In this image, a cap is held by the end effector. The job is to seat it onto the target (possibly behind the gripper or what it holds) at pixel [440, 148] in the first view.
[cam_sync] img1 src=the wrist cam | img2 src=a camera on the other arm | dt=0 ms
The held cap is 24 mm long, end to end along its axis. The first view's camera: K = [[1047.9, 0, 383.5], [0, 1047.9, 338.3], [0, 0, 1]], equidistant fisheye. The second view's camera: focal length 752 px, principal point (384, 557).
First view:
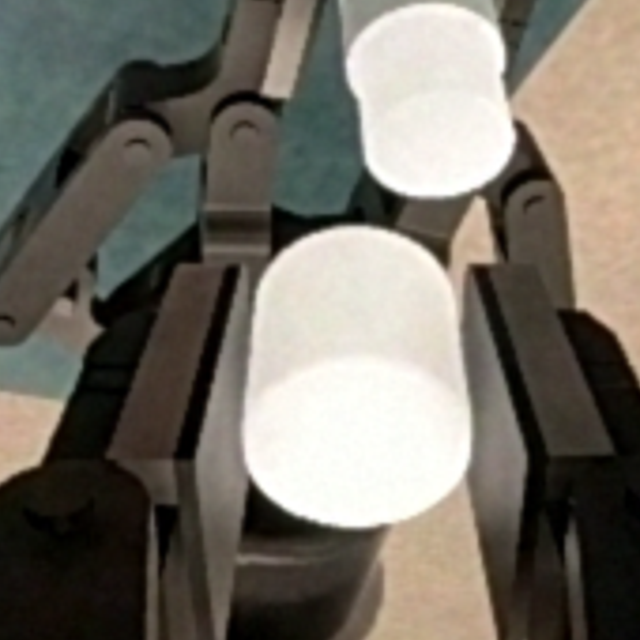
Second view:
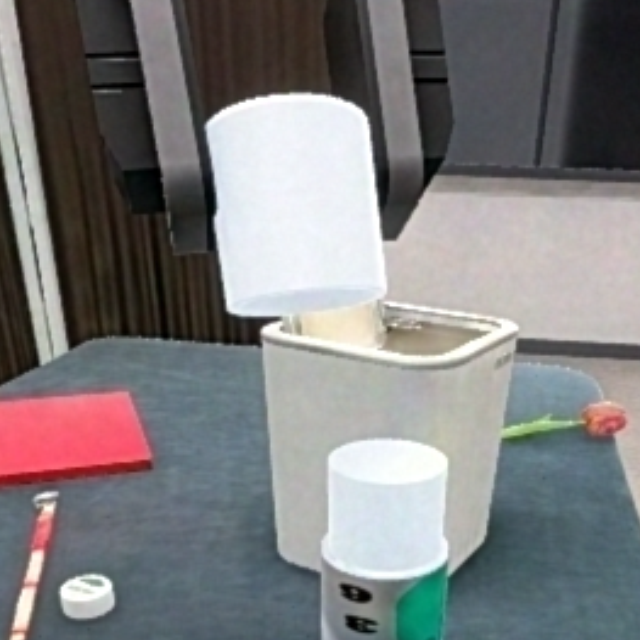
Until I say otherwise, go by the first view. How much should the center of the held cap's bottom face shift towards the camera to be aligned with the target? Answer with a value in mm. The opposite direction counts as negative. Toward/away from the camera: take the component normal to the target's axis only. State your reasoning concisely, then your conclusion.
The first view: leading end at (354, 311), target at (440, 148)
The second view: leading end at (307, 303), target at (387, 458)
Let g be the gap along the axis, d the offset away from the first view's camera, and s the offset to the right in the first view
s ≈ -13.1 mm
In the first view it looks 17.2 mm out along the axis: 0.73 g + 0.68 d + 0.04 s = 17.2
In the second view it looks 22.4 mm out along the axis: 0.93 g - 0.35 d + 0.15 s = 22.4
Solving: g = 25.6 mm, d = -1.5 mm
Answer: -1.5

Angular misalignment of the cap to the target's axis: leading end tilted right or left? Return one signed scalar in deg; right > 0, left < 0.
1

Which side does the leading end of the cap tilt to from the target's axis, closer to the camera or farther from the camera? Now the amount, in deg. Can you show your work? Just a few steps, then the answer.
If it were straight, the cap would be seen about 55° from end-on
It's seen about 35° from end-on
Its tail end leans 55 - 35 = 20° closer to the camera, so its leading end points farther from the camera
Answer: 20° farther
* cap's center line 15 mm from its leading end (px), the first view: (356, 393)
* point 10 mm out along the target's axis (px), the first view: (449, 205)
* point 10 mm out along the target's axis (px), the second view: (389, 401)
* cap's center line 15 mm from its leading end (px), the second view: (293, 194)
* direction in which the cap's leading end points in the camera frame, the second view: [0.12, 0.97, 0.19]
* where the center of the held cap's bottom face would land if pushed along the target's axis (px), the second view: (310, 464)
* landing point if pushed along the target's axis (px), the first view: (341, 152)

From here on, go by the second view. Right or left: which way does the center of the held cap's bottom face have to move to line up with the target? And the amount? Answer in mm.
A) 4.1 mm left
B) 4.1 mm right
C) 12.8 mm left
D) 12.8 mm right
D
